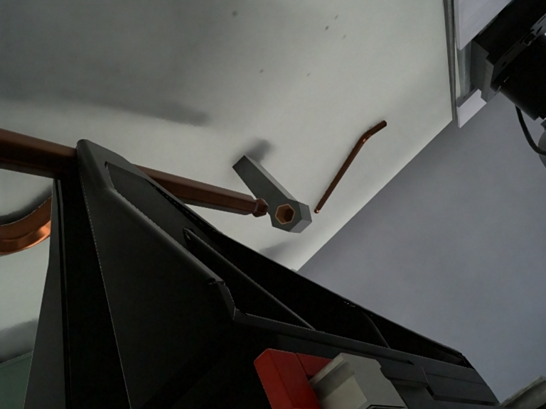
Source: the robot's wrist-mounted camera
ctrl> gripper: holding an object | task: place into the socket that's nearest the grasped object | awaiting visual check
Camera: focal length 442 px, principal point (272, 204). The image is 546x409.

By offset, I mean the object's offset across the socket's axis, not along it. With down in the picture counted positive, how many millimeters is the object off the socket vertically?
1 mm
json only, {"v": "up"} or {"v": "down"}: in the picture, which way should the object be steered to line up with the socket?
{"v": "up"}
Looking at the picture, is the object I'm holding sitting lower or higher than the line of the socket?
lower
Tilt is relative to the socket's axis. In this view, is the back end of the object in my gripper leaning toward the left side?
Yes
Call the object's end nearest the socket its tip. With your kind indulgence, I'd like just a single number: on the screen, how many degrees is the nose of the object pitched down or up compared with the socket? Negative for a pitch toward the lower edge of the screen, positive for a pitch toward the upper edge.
-3°
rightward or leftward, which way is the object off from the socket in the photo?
rightward
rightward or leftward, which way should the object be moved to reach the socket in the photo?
leftward
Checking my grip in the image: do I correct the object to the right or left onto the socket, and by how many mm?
Left, 3 mm
